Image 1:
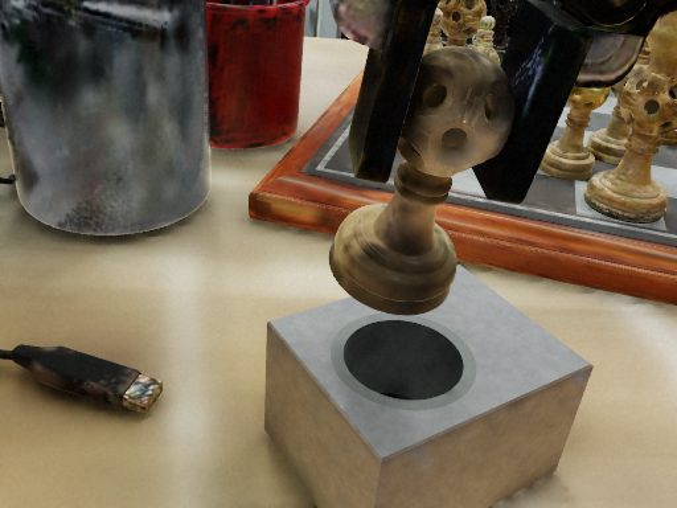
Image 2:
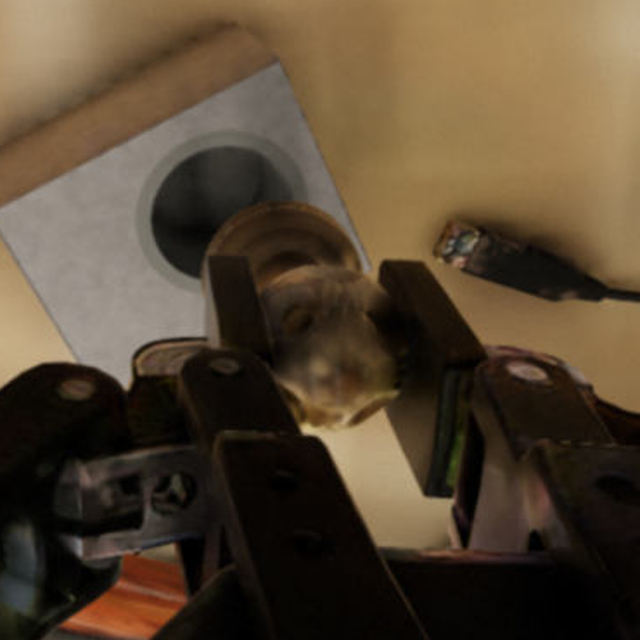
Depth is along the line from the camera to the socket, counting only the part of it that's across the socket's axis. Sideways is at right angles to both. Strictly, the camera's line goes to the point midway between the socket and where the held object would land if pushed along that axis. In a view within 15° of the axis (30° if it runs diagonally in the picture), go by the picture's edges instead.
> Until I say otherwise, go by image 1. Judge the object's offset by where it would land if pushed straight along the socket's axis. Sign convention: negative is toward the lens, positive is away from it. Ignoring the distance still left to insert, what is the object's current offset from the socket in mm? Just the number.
2

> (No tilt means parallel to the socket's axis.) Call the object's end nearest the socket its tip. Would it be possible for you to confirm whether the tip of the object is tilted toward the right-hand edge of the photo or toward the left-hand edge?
It is tilted toward the left-hand edge.

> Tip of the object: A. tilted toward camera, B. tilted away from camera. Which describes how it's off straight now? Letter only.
B

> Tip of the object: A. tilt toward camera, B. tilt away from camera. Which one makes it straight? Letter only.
A

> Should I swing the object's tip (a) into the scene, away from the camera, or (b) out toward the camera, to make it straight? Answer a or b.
b

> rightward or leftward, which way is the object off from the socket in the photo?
leftward

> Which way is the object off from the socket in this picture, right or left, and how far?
Left, 7 mm

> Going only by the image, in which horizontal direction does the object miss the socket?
Leftward
